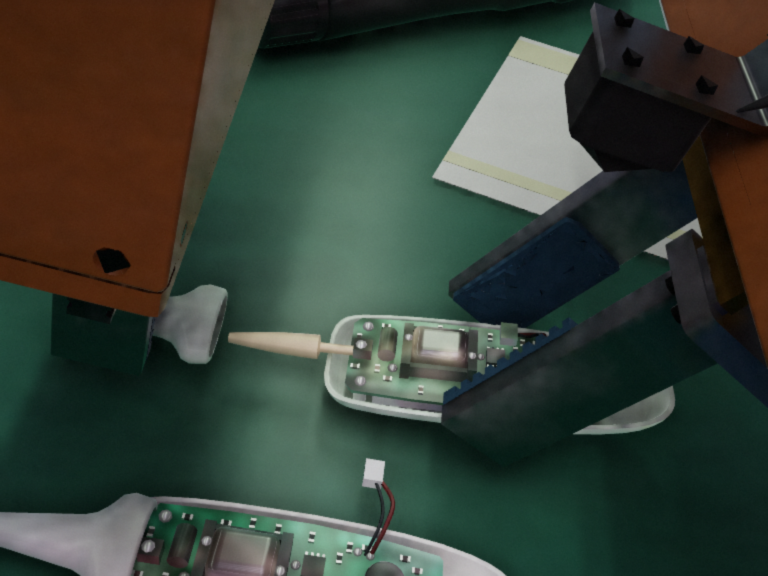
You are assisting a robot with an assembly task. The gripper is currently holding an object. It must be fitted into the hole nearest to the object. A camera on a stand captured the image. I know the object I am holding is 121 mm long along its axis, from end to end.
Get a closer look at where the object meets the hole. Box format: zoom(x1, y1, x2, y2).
zoom(160, 270, 340, 450)
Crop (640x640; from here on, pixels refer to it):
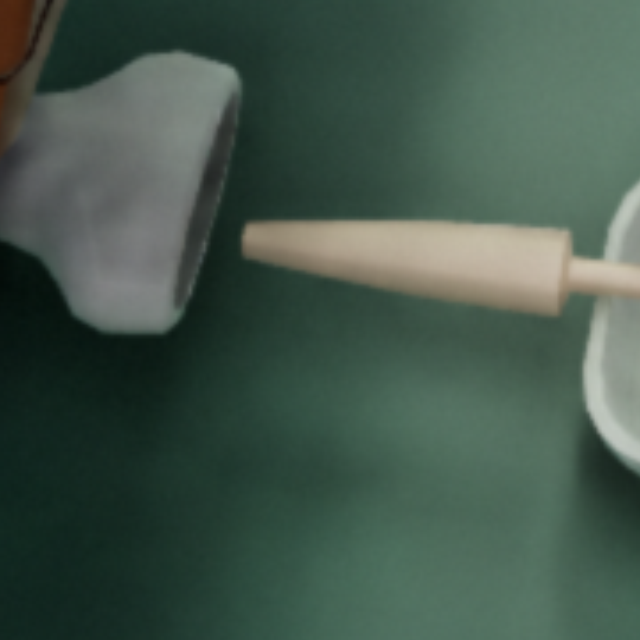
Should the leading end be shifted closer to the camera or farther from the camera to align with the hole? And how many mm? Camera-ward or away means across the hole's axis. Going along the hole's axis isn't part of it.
6 mm farther
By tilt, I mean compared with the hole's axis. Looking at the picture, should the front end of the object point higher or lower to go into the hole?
higher
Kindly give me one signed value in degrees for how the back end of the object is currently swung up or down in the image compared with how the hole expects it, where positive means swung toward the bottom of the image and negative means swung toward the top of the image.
-3.2°
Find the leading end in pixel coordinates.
x=246, y=239
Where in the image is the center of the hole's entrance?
x=205, y=198
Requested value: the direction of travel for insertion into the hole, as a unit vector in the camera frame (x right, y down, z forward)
[-0.99, -0.16, -0.03]
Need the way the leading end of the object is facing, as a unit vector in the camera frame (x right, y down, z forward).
[-0.99, -0.10, 0.03]
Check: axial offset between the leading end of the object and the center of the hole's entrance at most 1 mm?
No
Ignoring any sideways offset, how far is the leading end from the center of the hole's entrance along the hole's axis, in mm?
4 mm
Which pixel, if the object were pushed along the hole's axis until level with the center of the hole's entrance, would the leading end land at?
x=188, y=230
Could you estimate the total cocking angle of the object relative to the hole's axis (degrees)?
4.7
